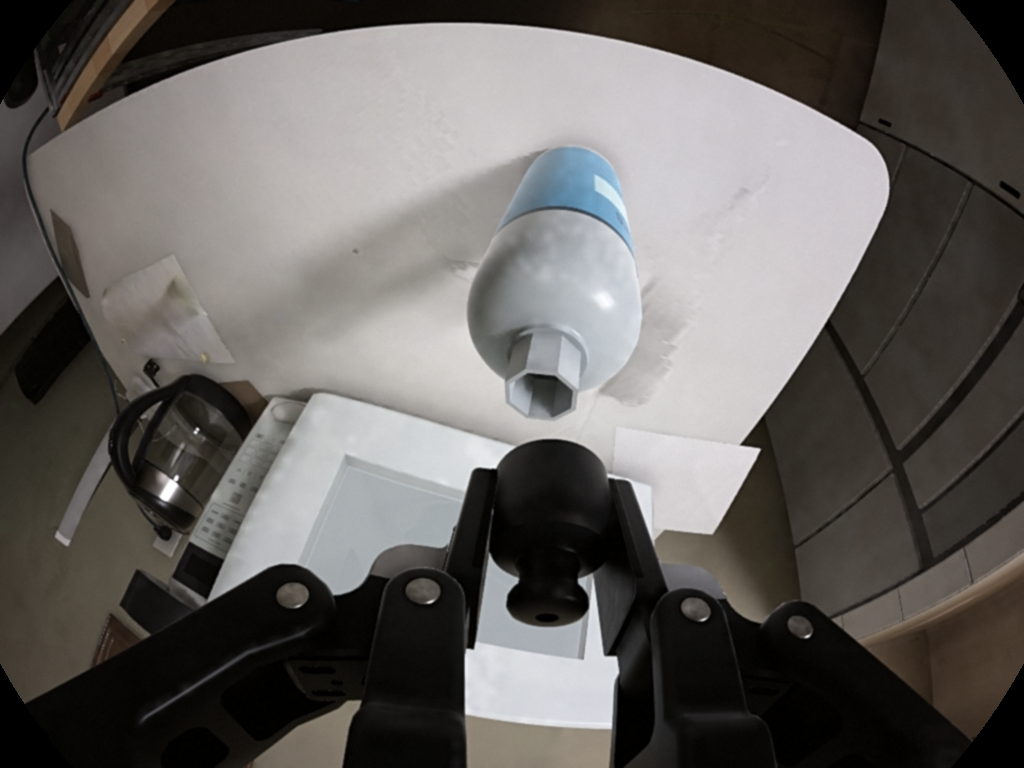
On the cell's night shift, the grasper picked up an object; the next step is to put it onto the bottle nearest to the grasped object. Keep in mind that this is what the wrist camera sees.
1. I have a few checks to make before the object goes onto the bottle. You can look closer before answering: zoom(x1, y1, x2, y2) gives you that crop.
zoom(370, 280, 800, 710)
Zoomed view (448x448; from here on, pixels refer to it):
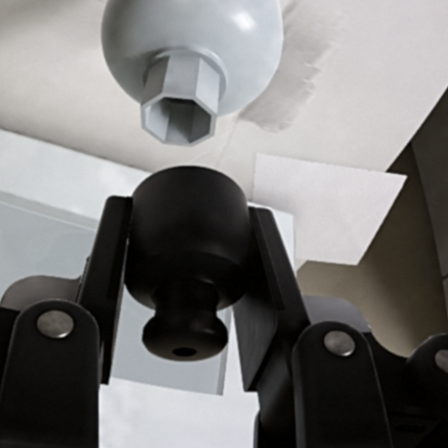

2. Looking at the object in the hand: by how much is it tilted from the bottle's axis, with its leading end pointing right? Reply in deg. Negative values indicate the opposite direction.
-4

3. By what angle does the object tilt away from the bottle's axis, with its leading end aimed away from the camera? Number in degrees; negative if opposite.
13

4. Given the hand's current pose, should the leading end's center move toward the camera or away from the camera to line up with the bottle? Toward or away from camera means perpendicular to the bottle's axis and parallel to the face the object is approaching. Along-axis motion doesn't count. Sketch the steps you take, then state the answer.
Leading end at [188, 207], bottle at [177, 121]
Gap along the axis ≈ 27.2 mm
Pushed straight on, it lands at [199, 122]
Its miss has a component of 2.2 px toward the camera
Scale that way ≈ 2.44 px/mm
Offset = 2.2 / 2.44 = 0.9 mm
=> Away

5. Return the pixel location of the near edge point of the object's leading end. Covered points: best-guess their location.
[195, 162]

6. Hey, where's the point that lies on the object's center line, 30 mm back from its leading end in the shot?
[185, 320]

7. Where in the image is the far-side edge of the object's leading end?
[182, 243]

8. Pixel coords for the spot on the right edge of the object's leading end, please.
[245, 211]

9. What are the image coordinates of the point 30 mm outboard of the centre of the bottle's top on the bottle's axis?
[161, 215]
